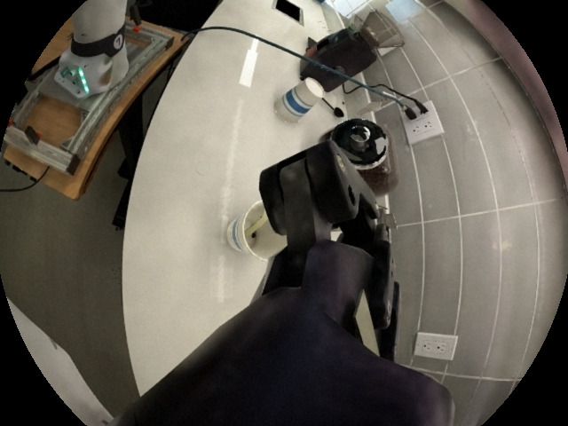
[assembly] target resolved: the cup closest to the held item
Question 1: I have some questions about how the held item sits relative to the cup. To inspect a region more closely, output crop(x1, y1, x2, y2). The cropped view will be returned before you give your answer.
crop(210, 170, 330, 290)
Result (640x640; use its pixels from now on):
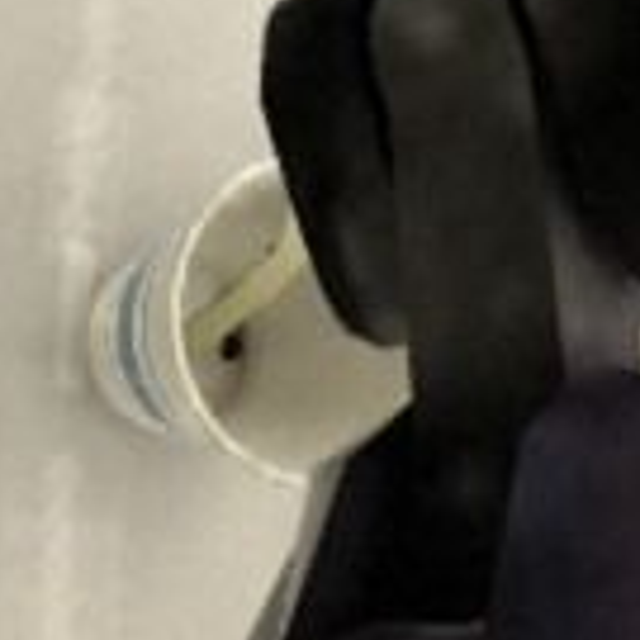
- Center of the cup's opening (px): (327, 319)
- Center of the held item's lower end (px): (326, 315)
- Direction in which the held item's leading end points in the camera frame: [-0.56, 0.10, 0.82]
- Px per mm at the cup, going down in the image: 3.8
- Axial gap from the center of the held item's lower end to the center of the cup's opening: 1.2 mm
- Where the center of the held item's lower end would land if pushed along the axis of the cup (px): (324, 315)
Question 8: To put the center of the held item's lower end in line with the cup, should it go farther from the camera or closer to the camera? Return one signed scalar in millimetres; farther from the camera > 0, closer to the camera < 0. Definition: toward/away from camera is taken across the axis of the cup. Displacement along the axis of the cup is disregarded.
0.8
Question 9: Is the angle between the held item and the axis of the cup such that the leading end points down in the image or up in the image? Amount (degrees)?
Can't tell exactly from this view: somewhere between 8 deg up and 35 deg down. A closer look or another angle would help.
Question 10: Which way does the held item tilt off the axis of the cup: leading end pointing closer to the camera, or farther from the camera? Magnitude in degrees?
Can't tell exactly from this view: somewhere between 18 deg closer and 25 deg farther. A closer look or another angle would help.
